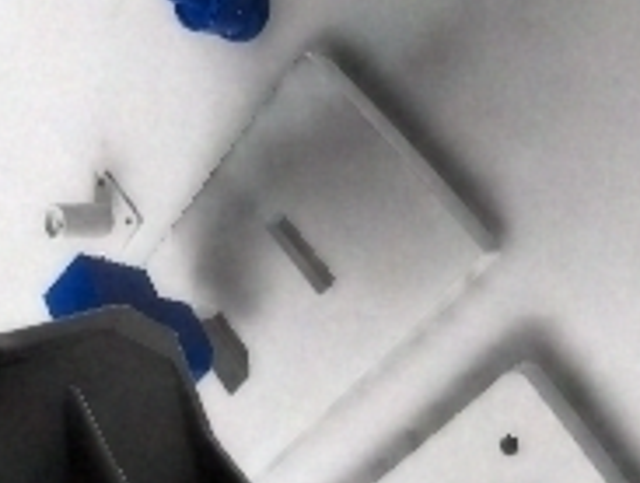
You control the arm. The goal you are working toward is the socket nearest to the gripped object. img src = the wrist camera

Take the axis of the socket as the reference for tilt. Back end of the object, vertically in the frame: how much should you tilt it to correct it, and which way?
15°, down
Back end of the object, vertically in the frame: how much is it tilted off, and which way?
15°, up
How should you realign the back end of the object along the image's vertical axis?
Tilt it down
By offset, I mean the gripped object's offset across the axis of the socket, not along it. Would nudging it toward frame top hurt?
Yes
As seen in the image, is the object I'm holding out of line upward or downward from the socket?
upward
